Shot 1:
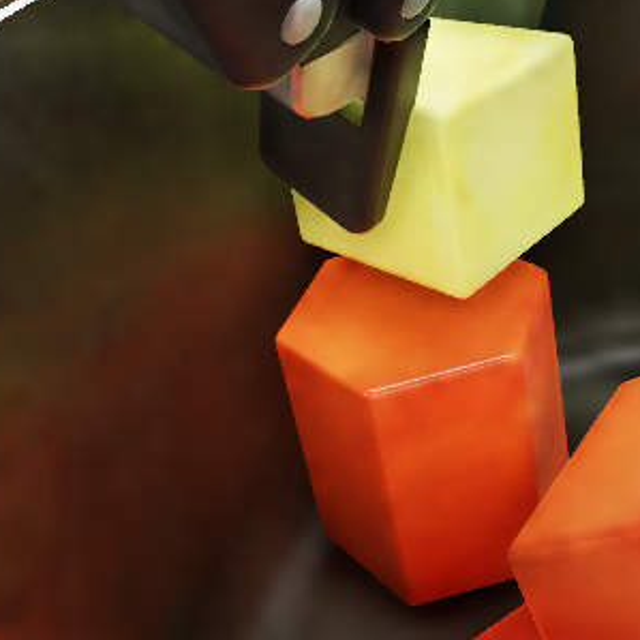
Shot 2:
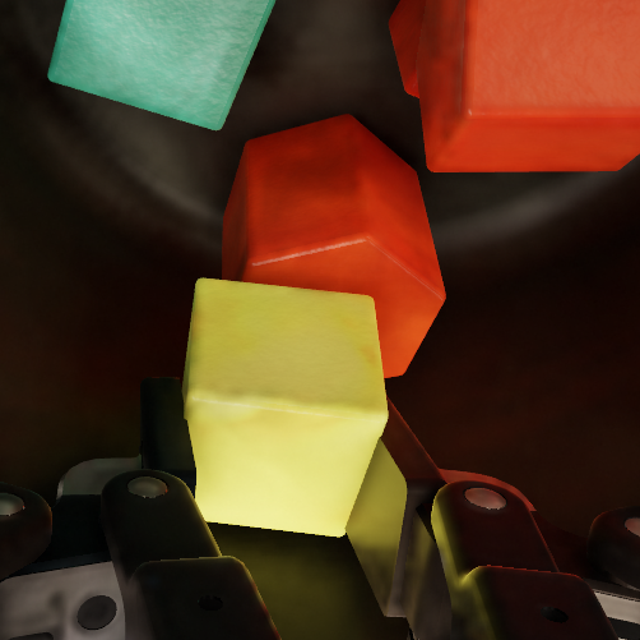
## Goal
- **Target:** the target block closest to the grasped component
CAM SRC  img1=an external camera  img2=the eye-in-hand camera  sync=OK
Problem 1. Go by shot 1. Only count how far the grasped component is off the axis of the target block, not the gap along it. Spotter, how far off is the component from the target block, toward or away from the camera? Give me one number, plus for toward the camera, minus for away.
-9.2 mm
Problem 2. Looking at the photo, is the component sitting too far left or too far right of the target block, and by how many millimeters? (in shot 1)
Too far right, 6.4 mm
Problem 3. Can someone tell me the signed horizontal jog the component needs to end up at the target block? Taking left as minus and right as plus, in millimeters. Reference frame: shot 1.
-6.4 mm
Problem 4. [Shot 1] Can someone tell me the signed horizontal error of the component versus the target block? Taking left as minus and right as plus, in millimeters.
+6.4 mm
